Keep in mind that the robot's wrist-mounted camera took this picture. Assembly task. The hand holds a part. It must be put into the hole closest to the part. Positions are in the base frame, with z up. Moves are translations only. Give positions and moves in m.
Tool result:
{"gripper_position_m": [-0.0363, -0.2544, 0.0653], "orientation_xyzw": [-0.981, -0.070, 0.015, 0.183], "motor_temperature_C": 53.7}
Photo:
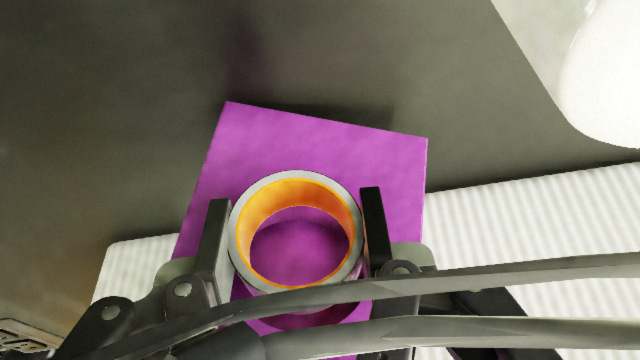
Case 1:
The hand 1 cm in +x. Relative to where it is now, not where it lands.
[0.0100, 0.0000, 0.0000]
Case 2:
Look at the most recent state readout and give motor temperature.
53.7 C
